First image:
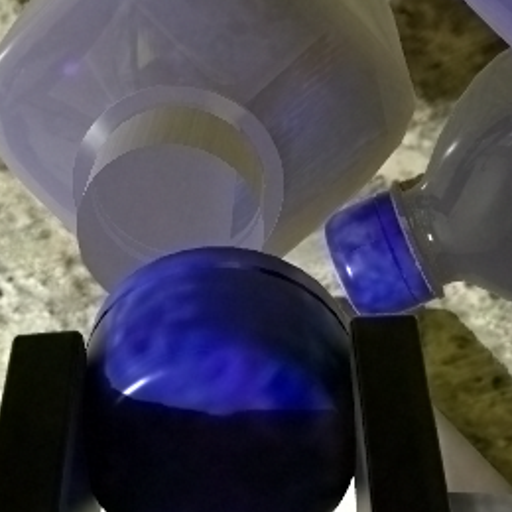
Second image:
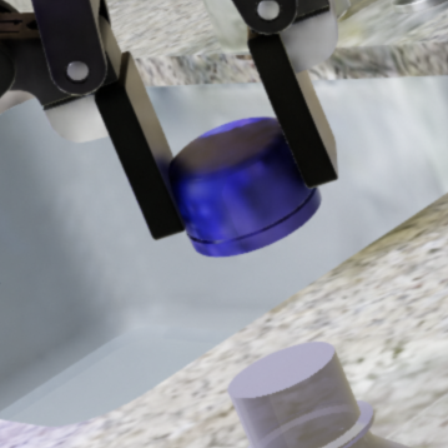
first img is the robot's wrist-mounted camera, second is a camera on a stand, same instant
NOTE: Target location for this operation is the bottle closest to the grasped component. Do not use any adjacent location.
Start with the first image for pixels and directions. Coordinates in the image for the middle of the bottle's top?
(169, 232)
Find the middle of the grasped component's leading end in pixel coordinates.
(219, 359)
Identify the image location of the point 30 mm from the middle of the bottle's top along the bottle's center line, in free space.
(153, 334)
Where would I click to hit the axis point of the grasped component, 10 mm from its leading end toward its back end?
(219, 413)
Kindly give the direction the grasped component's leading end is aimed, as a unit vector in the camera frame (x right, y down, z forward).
[0.04, -0.56, 0.83]
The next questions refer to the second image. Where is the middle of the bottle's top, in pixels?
(280, 369)
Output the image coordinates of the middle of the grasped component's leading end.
(256, 219)
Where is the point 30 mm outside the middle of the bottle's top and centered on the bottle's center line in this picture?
(232, 251)
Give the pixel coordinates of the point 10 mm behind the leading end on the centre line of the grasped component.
(240, 181)
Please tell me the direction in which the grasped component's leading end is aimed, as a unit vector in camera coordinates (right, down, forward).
[0.35, 0.85, 0.39]
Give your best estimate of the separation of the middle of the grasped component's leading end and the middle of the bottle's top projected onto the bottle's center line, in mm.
35.3
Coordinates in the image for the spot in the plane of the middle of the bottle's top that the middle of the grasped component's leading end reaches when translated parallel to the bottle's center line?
(314, 359)
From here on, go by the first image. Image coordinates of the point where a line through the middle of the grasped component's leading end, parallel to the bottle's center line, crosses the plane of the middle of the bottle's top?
(228, 236)
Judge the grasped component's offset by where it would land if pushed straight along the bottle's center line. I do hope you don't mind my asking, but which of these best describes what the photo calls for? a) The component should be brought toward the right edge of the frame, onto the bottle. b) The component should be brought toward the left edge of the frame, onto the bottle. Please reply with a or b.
b
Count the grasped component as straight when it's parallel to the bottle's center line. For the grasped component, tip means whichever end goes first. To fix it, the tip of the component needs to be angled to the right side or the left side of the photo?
It needs to be angled to the right side.
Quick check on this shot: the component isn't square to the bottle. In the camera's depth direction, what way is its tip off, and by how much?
Toward the camera, 7°
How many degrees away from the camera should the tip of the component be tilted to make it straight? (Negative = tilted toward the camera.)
7°
